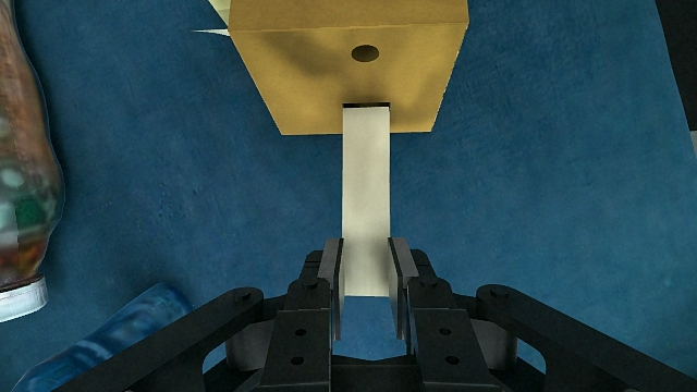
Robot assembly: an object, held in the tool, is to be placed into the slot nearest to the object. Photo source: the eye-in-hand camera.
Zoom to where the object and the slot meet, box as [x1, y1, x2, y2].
[200, 50, 430, 280]
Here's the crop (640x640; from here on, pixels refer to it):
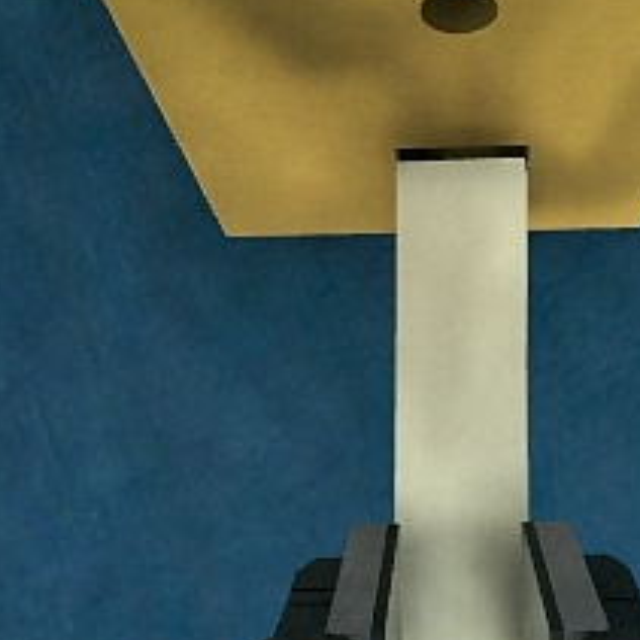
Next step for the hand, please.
Swing the object's rear end 11 degrees nearer to the camera, pivoting on its leading end. Roll it 5 degrees clockwise, as seen from its rear end. Move the object 0.0040 m further from the camera. Then push it straight in.
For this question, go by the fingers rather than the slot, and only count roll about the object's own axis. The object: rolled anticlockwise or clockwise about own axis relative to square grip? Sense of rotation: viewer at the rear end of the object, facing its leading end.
anticlockwise
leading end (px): [462, 167]
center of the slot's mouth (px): [462, 162]
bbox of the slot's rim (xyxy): [394, 145, 530, 178]
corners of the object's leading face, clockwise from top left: [396, 162], [524, 157], [526, 172], [404, 177]
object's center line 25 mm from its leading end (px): [462, 333]
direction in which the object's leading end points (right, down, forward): [0.00, -1.00, 0.08]
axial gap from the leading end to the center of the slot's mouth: 0.0030 m
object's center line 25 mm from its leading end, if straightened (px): [464, 325]
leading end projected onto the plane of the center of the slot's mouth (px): [462, 149]
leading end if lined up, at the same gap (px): [462, 180]
